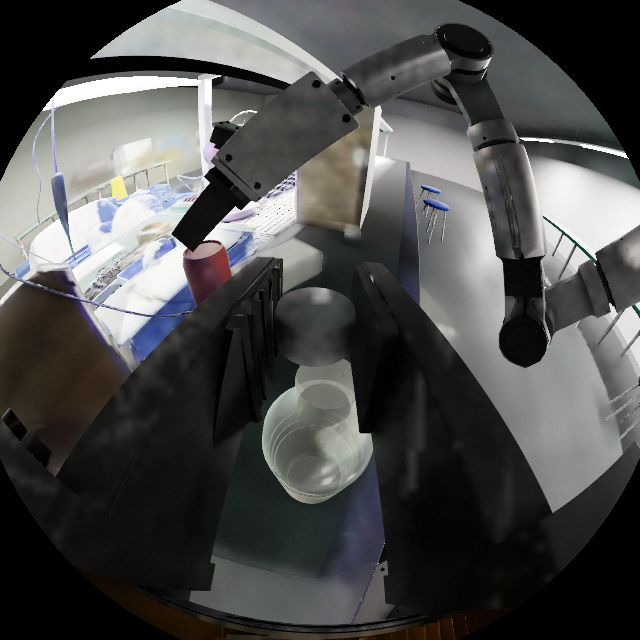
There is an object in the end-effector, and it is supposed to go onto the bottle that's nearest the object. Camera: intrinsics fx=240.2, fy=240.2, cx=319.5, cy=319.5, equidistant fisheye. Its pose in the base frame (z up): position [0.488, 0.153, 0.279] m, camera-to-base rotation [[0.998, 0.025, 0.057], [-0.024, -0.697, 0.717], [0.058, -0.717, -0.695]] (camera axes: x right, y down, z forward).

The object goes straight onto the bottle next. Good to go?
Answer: Not yet. Swing the object's upper end 7.4° toward the camera, pivoting on its bottom. Move the object 6 mm right and 9 mm toward the camera. Then slide it straight on.
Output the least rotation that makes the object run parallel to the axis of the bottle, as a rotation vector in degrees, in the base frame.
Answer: [8, 0, 0]
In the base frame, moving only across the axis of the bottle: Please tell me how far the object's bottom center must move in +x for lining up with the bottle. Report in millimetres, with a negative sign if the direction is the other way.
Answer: 5
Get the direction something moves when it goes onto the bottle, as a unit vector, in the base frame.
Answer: [0.00, 0.00, -1.00]
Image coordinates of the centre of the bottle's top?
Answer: (327, 379)
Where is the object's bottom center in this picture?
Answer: (314, 341)
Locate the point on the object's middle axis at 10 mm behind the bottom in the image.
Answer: (315, 316)
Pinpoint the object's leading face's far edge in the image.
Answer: (317, 319)
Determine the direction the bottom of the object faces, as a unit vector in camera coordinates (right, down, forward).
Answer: [-0.05, 0.80, 0.60]
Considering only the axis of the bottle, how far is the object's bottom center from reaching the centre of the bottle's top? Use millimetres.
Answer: 9 mm
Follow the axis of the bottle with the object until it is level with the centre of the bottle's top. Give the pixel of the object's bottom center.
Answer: (313, 356)
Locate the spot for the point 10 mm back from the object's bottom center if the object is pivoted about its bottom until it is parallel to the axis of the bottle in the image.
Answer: (315, 319)
